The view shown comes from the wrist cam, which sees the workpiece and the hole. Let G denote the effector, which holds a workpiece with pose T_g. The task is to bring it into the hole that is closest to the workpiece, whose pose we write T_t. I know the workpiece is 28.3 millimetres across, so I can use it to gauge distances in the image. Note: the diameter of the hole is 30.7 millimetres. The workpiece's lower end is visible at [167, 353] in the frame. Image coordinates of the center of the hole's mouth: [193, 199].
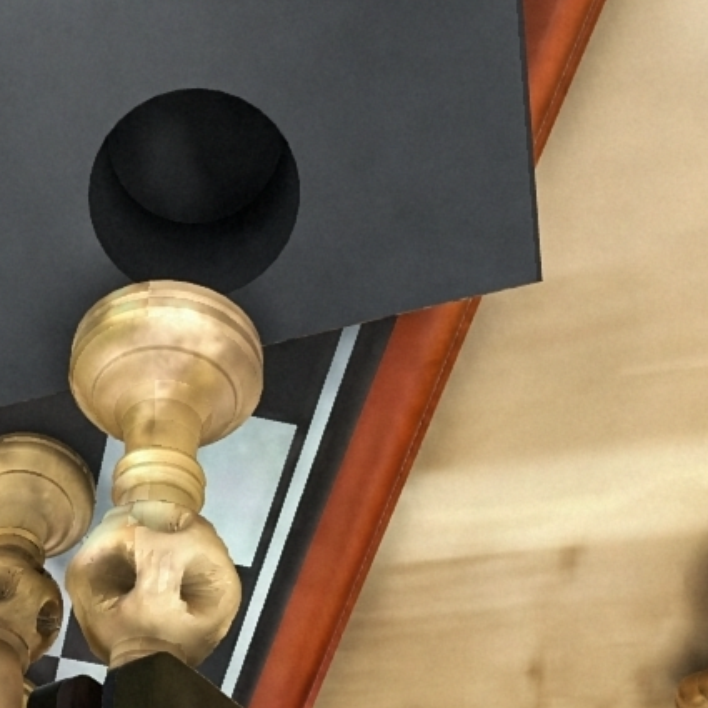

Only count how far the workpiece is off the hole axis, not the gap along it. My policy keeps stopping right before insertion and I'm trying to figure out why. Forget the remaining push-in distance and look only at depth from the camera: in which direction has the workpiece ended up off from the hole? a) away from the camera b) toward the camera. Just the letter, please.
a
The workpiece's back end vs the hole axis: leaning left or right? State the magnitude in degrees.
Left, 0.9 degrees
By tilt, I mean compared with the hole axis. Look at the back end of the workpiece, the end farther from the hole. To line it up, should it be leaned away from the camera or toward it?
Toward it
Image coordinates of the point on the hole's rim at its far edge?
[188, 299]
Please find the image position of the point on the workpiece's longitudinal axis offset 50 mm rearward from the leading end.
[144, 636]
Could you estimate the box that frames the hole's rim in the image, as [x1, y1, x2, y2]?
[89, 89, 299, 298]
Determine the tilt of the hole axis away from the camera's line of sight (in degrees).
17.0 degrees
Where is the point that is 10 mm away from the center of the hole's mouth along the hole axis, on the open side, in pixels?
[192, 221]
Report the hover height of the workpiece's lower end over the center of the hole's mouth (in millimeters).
8.9 mm
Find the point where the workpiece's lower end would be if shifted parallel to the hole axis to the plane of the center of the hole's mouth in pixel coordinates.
[168, 328]
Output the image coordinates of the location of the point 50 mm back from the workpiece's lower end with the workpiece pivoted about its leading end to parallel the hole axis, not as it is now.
[154, 550]
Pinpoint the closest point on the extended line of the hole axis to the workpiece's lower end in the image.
[193, 219]
